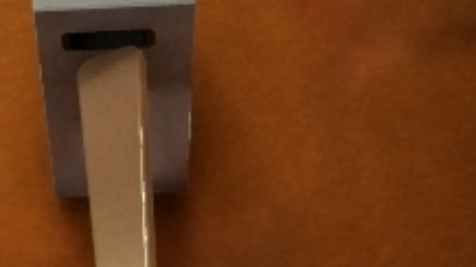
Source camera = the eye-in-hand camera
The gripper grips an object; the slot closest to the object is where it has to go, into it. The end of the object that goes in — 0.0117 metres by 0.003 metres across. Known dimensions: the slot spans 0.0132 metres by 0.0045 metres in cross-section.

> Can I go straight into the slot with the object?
Not yet. Tilt the object's rear end 12 deg further from the camera, pivoting on its leading end. Roll it 24 deg clockwise, as seen from its rear end. Then push it straight in.
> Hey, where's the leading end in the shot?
(110, 56)
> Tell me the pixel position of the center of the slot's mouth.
(108, 40)
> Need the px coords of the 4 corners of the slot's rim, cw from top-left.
(68, 34), (147, 30), (147, 45), (70, 49)
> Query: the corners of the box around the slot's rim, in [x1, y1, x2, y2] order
[68, 30, 147, 49]
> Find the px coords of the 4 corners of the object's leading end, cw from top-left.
(77, 61), (135, 39), (143, 51), (85, 73)
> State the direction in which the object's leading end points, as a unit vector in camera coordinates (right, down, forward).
[0.00, -0.60, 0.80]
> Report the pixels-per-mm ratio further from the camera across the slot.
3.4
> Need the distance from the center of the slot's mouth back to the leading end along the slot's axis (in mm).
3.2
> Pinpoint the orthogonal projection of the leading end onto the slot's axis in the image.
(109, 55)
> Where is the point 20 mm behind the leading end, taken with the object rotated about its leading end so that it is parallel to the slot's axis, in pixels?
(116, 162)
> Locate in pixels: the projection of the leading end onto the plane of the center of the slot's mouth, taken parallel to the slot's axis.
(109, 41)
